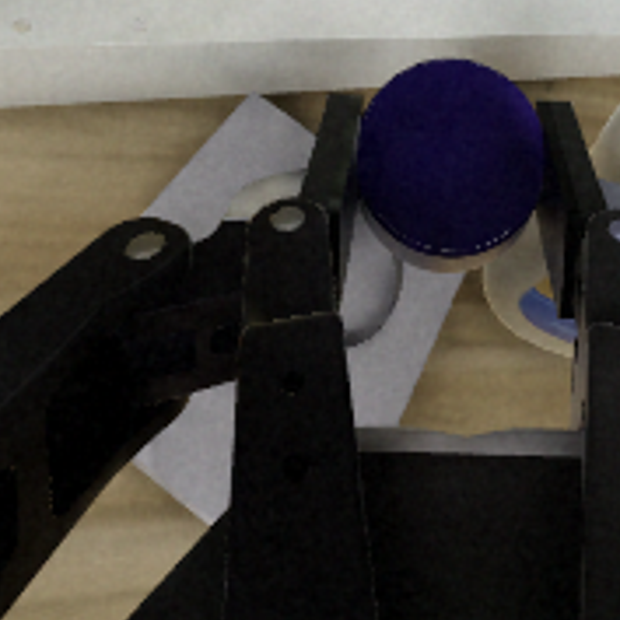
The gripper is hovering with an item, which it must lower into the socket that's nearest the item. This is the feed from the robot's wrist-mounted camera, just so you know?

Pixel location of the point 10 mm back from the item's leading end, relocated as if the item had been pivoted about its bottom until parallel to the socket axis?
(463, 149)
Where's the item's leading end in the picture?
(447, 168)
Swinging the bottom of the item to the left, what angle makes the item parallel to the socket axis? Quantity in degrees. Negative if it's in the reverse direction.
16
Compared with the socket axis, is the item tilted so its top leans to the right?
no
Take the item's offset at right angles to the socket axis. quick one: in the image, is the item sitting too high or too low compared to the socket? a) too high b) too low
b
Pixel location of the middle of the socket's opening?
(338, 268)
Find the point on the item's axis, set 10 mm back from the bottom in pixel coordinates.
(450, 153)
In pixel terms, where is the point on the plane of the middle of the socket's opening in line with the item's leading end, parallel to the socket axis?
(354, 277)
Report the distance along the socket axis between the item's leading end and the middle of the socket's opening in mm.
Hard to tell at this size: probably 75 to 100 mm. A closer look would help.
